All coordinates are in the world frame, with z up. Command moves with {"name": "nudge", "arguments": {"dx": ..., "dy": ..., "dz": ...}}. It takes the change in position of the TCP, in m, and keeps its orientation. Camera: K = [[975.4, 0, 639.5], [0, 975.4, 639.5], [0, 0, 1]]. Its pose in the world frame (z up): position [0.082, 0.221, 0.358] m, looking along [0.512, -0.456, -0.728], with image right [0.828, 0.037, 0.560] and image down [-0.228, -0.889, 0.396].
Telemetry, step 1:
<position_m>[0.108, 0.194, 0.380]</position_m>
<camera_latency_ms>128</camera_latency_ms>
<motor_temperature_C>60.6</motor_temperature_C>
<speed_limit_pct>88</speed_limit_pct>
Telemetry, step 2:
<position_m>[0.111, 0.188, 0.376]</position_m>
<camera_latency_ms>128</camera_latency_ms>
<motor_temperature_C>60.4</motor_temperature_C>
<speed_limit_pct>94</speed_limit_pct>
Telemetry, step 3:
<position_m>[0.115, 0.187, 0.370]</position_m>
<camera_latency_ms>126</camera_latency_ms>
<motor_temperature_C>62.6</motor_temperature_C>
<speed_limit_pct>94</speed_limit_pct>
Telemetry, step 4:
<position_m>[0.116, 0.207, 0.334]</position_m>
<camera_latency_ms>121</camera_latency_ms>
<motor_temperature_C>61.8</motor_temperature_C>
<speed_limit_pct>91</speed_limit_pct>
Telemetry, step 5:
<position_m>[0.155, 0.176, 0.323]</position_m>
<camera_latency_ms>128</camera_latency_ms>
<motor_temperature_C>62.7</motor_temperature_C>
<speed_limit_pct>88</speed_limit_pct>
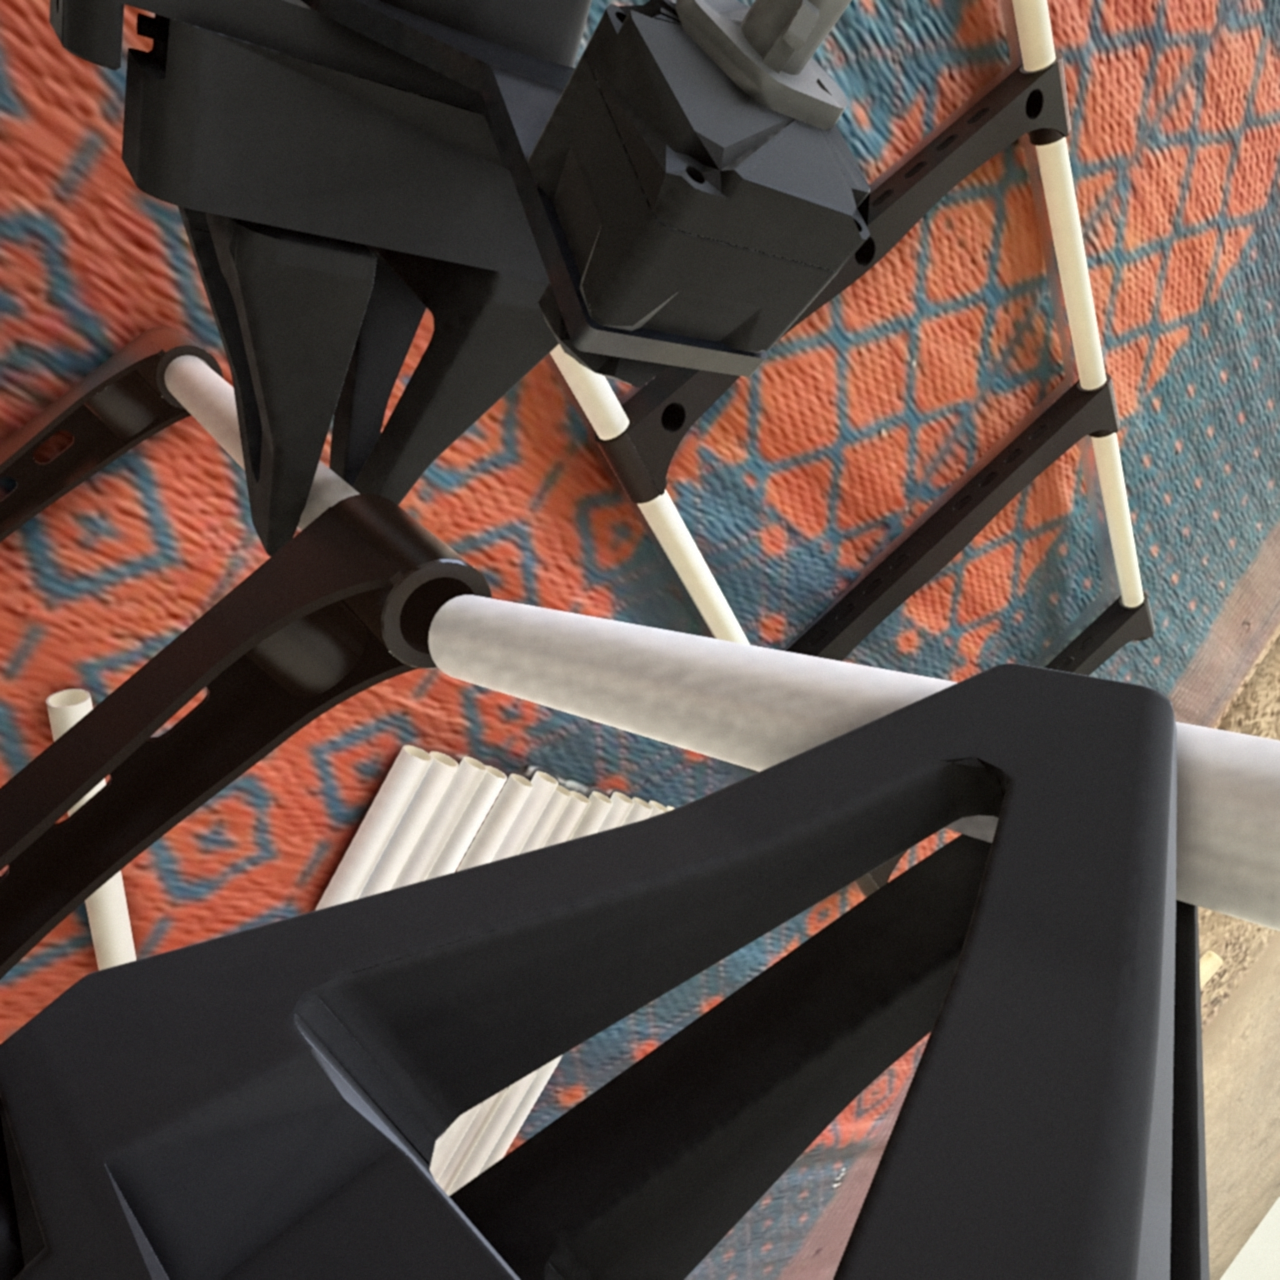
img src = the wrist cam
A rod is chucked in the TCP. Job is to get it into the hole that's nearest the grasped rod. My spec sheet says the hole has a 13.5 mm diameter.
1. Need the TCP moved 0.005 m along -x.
{"name": "nudge", "arguments": {"dx": -0.005, "dy": 0.000, "dz": 0.000}}
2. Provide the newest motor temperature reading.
62.7 C
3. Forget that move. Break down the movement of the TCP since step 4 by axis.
[0.039, -0.031, -0.011]
